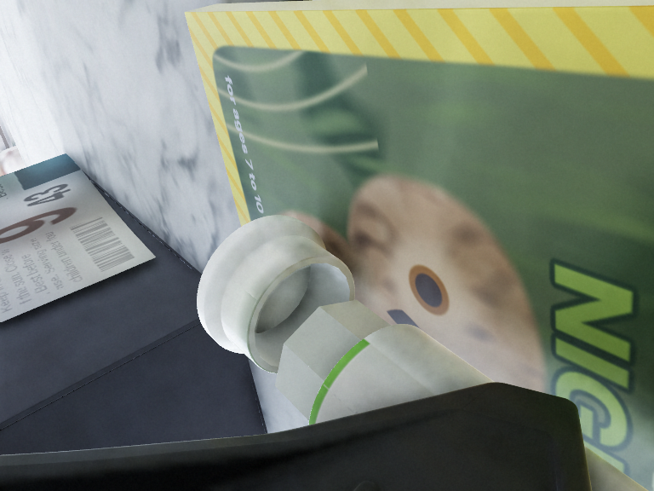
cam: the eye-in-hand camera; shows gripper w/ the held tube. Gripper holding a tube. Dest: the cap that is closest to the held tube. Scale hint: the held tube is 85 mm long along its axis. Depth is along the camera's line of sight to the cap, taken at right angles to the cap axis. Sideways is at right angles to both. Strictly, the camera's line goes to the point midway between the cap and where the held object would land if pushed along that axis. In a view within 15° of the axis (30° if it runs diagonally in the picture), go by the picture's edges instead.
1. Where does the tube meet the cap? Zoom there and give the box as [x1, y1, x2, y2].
[90, 161, 420, 491]
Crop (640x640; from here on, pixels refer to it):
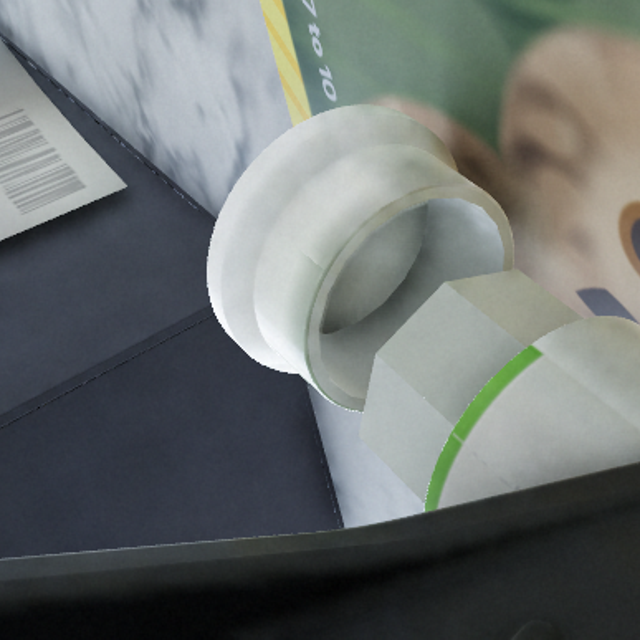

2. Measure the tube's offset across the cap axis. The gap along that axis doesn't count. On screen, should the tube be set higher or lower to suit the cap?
higher

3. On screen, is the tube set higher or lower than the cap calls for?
lower

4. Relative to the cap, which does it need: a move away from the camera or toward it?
away

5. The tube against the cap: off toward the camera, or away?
toward the camera

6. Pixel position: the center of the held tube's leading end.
(457, 372)

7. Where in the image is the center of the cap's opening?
(415, 301)

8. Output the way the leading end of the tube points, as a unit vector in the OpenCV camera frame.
[-0.60, -0.41, 0.69]

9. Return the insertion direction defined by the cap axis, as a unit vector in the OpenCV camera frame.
[-0.61, -0.40, 0.68]

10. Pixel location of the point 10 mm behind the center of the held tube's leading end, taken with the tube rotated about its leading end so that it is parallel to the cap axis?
(523, 427)

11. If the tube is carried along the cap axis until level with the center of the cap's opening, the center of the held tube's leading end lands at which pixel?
(374, 303)
